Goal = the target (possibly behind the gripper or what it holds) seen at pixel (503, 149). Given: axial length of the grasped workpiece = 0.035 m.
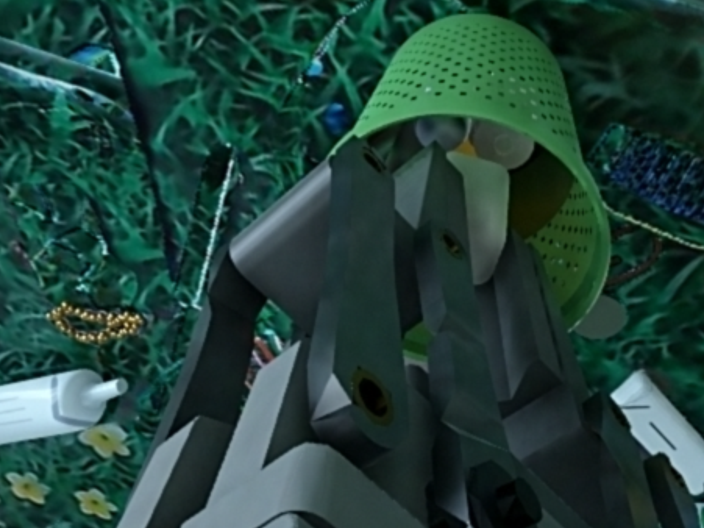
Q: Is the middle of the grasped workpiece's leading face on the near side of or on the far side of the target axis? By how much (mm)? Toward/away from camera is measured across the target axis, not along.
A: near side, 0.7 mm
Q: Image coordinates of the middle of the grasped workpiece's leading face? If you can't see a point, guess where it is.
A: (468, 185)
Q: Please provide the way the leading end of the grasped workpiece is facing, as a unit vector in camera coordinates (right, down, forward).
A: [0.19, -0.47, 0.86]
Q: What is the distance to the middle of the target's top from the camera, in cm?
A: 22.4 cm
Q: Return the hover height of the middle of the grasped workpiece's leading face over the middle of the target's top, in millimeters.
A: 28.4 mm
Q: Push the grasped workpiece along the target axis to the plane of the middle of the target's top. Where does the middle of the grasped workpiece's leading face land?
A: (473, 145)
